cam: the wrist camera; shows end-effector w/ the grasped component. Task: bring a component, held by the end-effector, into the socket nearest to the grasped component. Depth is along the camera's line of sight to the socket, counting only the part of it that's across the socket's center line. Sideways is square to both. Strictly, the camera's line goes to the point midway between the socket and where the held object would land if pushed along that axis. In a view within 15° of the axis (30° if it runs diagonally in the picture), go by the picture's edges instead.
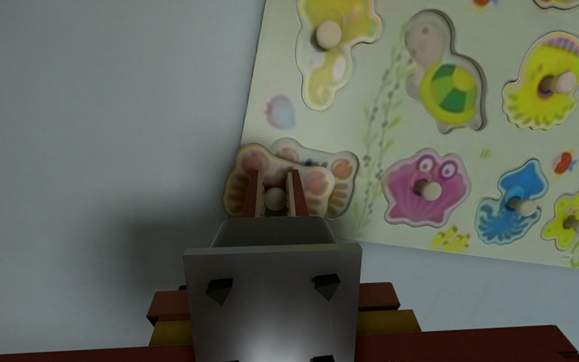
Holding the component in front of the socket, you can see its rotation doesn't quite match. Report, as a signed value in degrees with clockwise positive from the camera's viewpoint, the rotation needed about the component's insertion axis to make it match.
-6 degrees
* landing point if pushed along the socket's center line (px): (277, 188)
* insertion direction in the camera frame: [-0.15, -0.27, 0.95]
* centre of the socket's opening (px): (310, 180)
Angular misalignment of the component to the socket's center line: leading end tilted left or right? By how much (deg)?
4° right
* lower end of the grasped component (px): (278, 191)
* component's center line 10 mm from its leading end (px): (279, 196)
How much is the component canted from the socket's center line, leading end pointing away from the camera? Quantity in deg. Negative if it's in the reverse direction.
4
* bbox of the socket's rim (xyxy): [258, 137, 358, 219]
